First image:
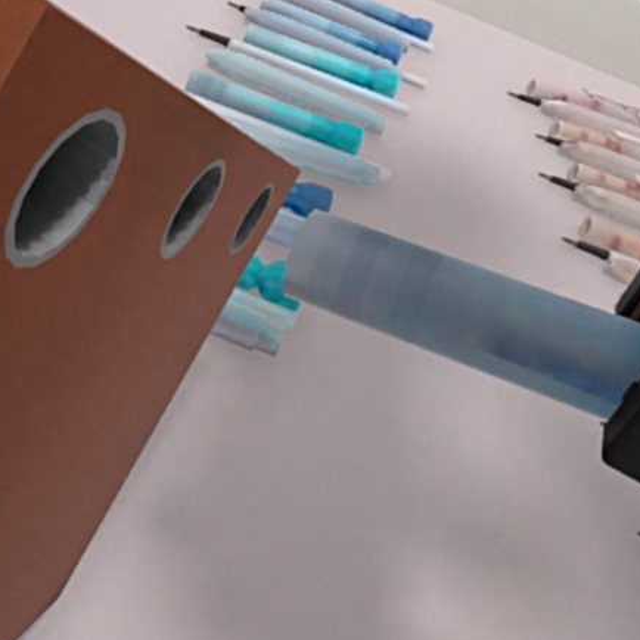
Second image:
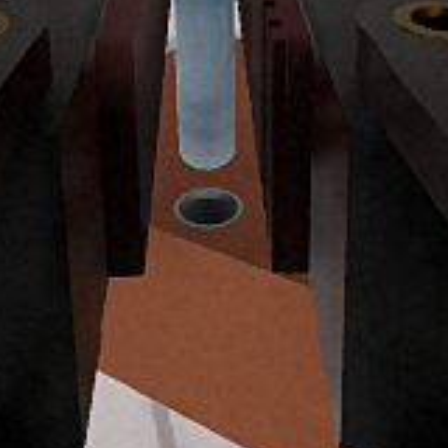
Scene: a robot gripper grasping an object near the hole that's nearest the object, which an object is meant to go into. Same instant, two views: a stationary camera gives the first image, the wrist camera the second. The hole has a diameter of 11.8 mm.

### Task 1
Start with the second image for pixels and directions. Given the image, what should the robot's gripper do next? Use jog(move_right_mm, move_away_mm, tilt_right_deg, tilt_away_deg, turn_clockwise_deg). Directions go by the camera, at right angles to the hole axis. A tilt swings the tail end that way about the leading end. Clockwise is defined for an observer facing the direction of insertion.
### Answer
jog(0.0, 2.6, 0, 12, 0)
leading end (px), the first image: (302, 252)
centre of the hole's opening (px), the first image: (194, 209)
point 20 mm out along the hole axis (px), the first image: (339, 294)
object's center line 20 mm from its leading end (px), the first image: (470, 314)
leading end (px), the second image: (207, 149)
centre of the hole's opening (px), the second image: (208, 207)
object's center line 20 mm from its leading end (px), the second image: (205, 63)
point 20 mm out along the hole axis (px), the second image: (206, 114)
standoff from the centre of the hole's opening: 14 mm
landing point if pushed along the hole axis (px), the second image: (208, 214)
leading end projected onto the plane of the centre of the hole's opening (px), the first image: (200, 192)
